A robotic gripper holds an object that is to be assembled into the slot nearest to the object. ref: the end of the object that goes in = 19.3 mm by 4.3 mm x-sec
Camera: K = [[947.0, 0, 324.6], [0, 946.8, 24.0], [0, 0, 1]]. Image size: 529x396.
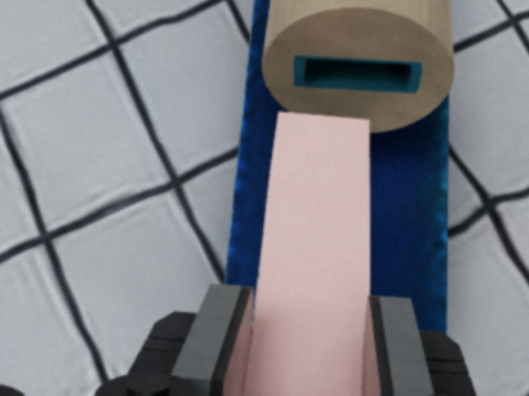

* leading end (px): (323, 120)
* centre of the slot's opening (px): (357, 74)
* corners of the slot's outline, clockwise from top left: (304, 58), (412, 64), (409, 90), (303, 84)
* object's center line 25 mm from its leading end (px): (316, 219)
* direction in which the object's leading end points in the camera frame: [0.05, -0.66, 0.75]
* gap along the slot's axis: 18.1 mm
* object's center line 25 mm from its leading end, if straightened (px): (316, 224)
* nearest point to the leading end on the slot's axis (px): (354, 139)

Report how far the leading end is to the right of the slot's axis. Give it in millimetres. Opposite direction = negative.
-6.6

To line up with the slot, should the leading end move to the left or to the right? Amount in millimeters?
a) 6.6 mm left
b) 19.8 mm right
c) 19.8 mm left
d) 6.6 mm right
d

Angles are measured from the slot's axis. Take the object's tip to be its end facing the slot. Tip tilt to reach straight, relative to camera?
4° toward the camera.

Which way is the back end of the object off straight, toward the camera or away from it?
Toward the camera, by 4°.

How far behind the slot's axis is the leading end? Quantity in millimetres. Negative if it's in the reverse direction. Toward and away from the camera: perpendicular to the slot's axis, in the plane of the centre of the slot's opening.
-5.6

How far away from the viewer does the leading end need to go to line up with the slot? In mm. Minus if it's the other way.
+5.6
